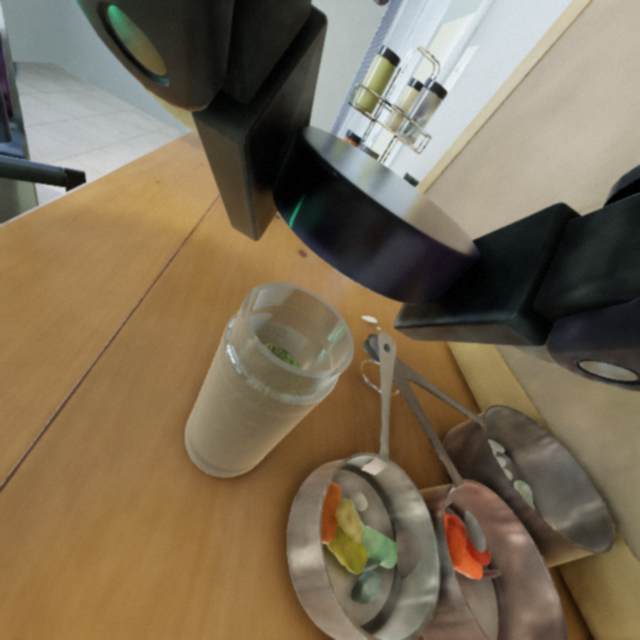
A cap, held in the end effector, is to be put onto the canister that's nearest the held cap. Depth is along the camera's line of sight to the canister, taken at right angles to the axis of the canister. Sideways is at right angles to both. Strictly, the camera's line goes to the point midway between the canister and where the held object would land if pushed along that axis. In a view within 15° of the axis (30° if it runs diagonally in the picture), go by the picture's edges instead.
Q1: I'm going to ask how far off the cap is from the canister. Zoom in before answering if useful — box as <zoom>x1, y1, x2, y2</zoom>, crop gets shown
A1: <zoom>160, 150, 480, 470</zoom>
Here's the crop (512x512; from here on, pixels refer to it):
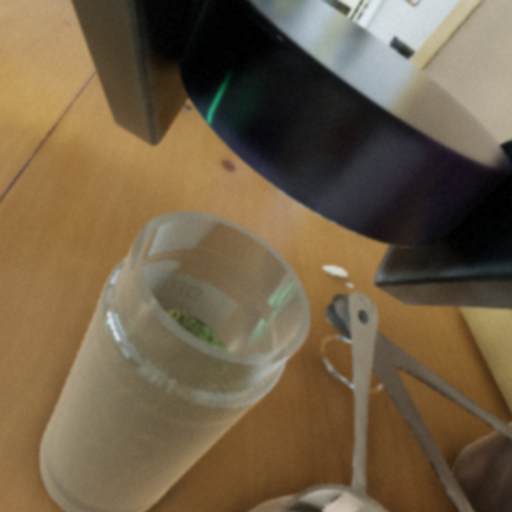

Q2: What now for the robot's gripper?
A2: Shift the cap 1.9 mm away from the camera. Then push it straight on.

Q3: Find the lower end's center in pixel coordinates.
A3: (322, 137)

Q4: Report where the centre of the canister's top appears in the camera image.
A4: (228, 278)

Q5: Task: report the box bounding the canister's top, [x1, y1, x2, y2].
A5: [129, 211, 310, 365]

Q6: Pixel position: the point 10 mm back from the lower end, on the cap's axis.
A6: (365, 74)

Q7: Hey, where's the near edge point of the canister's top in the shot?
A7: (185, 342)

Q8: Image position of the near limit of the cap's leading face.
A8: (283, 195)

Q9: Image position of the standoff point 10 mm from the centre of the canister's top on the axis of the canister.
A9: (251, 243)

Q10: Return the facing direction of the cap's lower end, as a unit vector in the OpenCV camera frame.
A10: [-0.47, 0.64, 0.61]

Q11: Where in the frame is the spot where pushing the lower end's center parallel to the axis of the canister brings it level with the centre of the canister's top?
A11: (224, 283)
